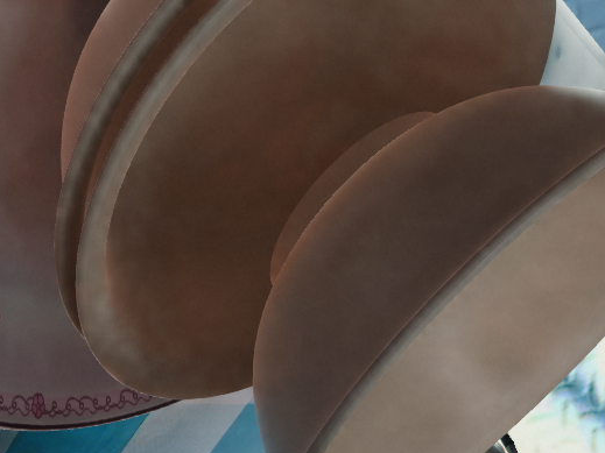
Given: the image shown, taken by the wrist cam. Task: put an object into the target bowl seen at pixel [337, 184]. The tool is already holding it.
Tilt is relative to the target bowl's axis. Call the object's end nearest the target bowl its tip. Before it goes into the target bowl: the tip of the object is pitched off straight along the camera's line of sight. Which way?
Toward the lens

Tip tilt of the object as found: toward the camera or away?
As found, the tip is tilted 4° toward the camera.

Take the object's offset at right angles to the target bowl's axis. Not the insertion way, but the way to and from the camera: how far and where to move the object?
10.7 mm closer to the camera

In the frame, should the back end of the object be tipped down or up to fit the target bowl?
up

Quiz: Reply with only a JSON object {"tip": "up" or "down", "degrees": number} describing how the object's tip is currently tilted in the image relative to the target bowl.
{"tip": "up", "degrees": 2}
